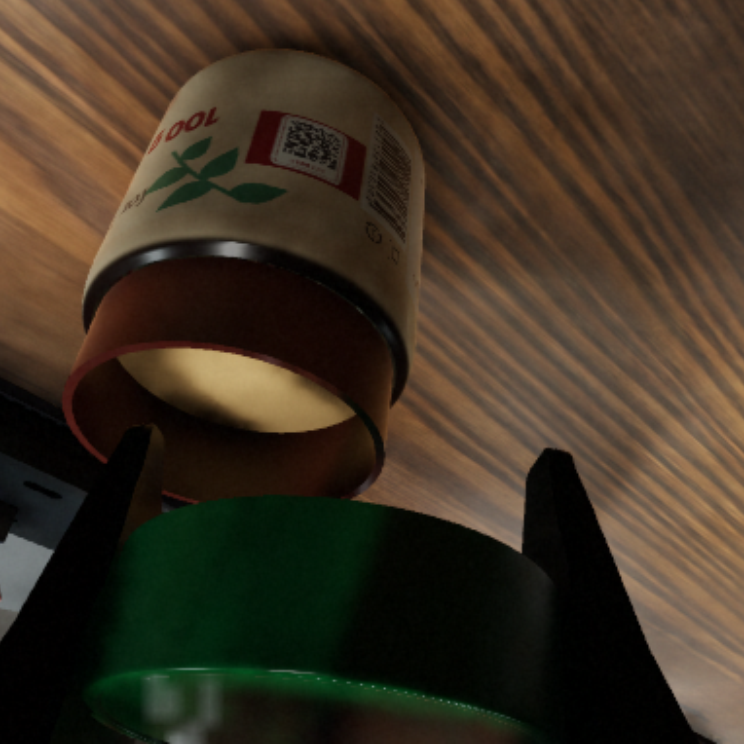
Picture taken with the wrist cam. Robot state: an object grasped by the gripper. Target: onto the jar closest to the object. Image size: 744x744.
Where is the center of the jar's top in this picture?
(225, 442)
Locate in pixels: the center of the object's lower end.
(338, 597)
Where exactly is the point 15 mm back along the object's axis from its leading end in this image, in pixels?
(325, 700)
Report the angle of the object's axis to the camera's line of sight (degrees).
70 degrees
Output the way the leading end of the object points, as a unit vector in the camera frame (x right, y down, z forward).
[0.10, -0.78, 0.62]
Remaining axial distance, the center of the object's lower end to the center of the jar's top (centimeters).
2.72 cm
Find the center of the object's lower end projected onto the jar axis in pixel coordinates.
(188, 587)
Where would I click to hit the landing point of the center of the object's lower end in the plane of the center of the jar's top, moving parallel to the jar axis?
(357, 447)
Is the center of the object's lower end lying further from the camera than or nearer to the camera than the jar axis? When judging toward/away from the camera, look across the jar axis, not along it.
Nearer
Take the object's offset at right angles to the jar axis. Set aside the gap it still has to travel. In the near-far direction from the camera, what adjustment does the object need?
Move it farther from the camera.
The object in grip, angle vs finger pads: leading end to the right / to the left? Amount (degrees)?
Right, 3 degrees
